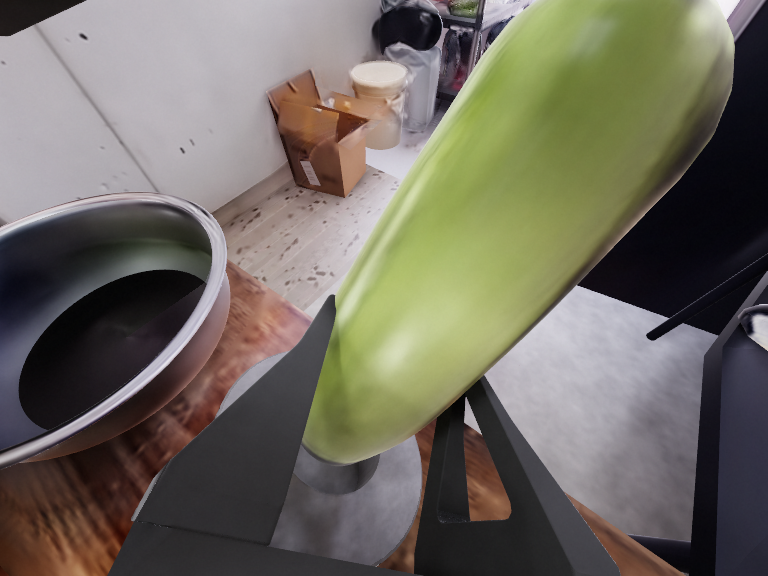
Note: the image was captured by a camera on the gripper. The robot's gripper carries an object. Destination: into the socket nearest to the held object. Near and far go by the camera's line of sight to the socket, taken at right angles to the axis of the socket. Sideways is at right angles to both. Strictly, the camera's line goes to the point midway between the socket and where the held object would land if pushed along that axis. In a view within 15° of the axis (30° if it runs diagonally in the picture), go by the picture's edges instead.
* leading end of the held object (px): (333, 421)
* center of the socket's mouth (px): (332, 432)
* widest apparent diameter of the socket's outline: 114 px
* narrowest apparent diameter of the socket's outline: 96 px
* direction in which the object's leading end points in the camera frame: [-0.50, 0.74, 0.45]
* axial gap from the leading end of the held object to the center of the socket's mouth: 9.5 mm
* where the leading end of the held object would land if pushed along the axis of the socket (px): (326, 431)
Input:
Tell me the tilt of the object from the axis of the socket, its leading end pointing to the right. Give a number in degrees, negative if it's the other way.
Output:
0.0
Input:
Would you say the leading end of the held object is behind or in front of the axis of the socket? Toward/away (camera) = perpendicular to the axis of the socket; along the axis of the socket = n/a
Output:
in front
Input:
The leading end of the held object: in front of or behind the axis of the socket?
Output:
in front
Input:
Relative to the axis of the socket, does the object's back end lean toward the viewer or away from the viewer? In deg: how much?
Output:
toward, 1.7 deg
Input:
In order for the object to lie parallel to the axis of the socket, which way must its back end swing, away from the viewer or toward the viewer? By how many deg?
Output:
away, 1.7 deg
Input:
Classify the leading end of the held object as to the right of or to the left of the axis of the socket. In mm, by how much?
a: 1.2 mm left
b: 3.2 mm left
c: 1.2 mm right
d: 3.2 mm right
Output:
b
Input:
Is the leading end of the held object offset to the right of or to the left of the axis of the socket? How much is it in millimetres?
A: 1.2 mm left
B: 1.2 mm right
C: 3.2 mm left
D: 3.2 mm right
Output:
C
